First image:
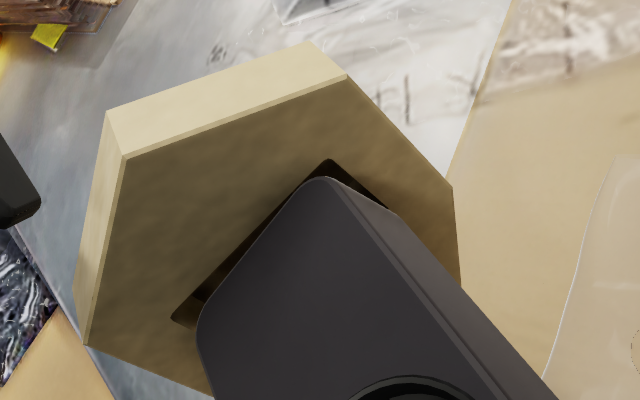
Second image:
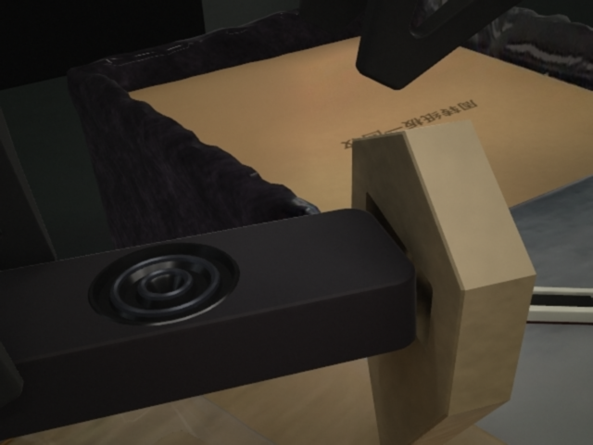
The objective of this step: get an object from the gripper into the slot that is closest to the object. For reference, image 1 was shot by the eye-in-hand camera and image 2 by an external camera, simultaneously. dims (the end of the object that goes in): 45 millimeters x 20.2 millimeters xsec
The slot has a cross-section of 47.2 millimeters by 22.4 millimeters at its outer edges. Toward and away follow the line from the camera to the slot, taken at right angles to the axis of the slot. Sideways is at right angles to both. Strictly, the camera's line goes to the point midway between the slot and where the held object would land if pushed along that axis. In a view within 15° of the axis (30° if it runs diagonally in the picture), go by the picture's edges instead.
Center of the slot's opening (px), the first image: [281, 261]
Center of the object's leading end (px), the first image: [284, 259]
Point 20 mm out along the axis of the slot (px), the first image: [318, 325]
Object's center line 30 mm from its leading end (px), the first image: [342, 361]
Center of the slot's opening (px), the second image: [394, 266]
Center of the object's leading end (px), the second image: [394, 267]
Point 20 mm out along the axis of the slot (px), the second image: [326, 280]
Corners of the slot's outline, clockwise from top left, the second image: [365, 189], [433, 288], [427, 352], [364, 249]
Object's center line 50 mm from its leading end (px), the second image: [217, 301]
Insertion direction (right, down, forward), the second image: [0.96, -0.19, 0.20]
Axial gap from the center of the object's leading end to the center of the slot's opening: 0.4 mm
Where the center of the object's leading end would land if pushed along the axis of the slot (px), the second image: [396, 267]
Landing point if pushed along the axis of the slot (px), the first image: [283, 258]
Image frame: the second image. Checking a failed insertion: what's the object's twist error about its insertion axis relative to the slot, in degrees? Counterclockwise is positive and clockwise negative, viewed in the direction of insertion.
8°
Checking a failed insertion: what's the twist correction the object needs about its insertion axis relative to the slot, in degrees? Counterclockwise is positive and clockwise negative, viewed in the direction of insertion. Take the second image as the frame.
-8°
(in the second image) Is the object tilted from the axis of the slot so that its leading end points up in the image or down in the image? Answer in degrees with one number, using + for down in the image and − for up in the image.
1
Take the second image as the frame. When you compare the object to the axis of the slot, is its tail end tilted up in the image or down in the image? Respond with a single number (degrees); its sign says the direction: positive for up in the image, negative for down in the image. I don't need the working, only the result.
1
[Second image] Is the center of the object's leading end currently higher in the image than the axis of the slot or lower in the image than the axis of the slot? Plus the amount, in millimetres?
Lower, 0.5 mm
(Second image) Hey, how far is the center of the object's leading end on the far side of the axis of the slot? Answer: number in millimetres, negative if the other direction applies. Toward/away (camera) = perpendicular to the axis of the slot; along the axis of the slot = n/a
-0.9
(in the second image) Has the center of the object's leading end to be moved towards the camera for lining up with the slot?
No
